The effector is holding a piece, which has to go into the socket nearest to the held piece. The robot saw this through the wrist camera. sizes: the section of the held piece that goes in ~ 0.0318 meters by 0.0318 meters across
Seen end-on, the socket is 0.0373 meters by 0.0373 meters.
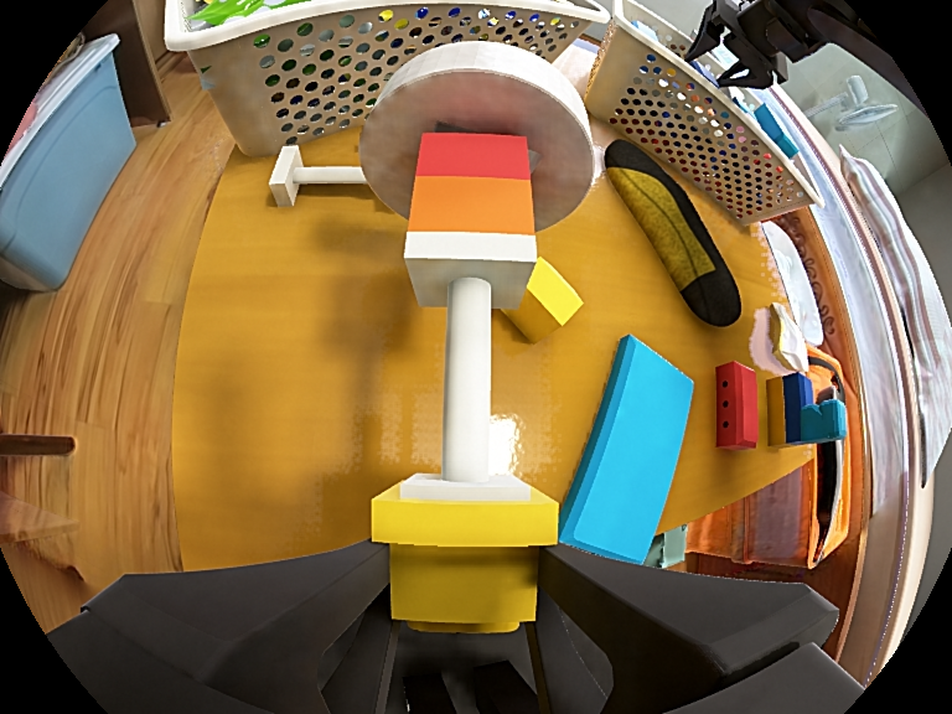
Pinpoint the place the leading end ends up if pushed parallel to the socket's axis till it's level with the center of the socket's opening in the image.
(474, 159)
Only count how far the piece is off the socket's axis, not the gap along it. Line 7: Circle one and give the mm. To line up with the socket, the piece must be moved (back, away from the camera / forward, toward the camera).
Back, away from the camera, 6 mm
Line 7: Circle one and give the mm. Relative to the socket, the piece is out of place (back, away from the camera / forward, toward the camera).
Forward, toward the camera, 6 mm
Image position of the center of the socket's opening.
(474, 172)
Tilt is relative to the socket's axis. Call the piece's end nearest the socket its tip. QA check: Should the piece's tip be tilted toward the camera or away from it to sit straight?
The tip should be tilted 2.9° away from the camera.
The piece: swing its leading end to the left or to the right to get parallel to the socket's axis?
Right
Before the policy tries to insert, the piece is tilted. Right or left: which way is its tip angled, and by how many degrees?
Left, 4.9 degrees
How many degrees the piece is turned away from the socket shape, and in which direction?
16.2° counterclockwise
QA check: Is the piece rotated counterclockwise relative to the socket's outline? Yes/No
Yes
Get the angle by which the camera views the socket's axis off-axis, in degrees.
43.3°
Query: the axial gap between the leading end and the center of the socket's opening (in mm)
4 mm
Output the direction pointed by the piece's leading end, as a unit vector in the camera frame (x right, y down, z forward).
[0.02, -0.97, 0.24]
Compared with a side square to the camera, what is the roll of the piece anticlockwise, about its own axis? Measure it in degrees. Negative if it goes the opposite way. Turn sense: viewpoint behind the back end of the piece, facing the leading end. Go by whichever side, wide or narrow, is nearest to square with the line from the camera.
-0.4
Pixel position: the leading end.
(472, 167)
